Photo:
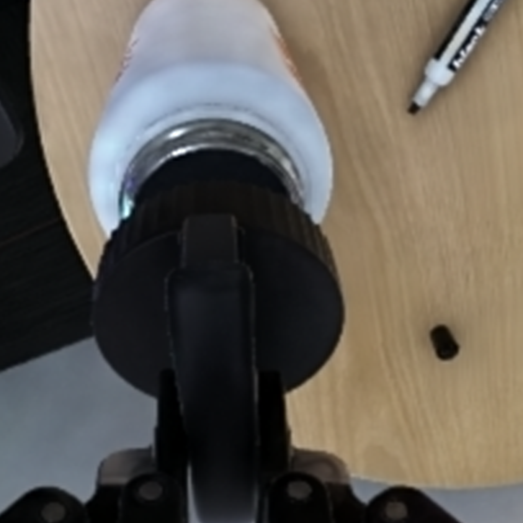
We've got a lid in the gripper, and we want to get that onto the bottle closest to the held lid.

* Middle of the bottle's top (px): [212, 226]
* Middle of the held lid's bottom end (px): [216, 278]
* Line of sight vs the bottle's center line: 27.5°
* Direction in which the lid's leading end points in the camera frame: [-0.01, -0.55, 0.83]
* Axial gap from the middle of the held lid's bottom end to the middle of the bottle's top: 30.8 mm
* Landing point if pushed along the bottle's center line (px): [214, 228]
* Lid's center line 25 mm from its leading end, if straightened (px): [219, 328]
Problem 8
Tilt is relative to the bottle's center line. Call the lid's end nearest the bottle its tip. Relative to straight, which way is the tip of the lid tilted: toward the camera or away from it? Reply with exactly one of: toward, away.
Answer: toward
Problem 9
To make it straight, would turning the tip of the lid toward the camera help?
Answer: No
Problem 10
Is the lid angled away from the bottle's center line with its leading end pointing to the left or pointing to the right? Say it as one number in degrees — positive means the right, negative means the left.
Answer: +0.7
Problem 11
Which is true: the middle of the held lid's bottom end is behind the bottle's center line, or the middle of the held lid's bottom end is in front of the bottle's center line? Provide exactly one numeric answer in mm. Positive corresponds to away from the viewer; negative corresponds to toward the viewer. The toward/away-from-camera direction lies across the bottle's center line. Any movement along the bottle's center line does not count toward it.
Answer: +0.8
